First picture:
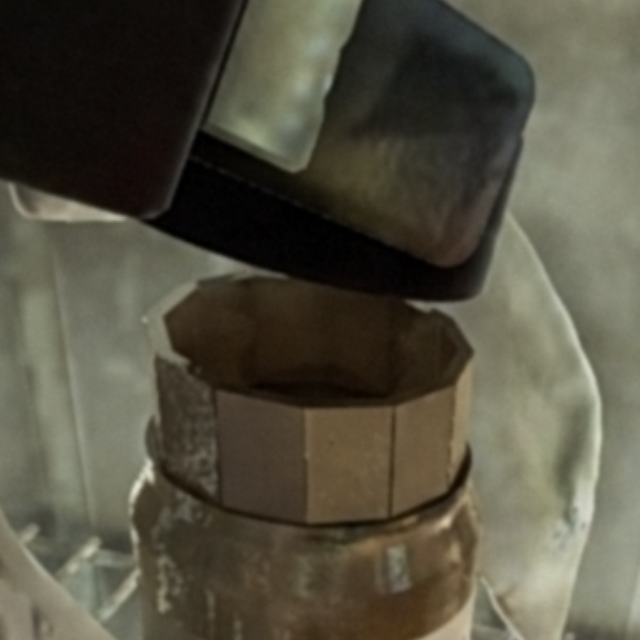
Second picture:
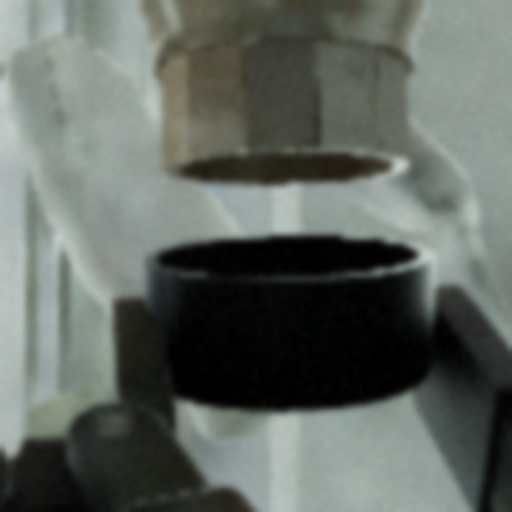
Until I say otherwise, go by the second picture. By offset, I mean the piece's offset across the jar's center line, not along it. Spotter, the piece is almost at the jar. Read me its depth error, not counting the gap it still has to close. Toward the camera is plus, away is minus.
+3 mm
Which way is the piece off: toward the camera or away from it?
Toward the camera, 3 mm.
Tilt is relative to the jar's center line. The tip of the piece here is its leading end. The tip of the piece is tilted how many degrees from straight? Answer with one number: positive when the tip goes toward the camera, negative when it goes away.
+12°
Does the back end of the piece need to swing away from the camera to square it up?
No
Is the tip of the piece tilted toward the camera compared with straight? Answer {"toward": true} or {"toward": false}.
{"toward": true}
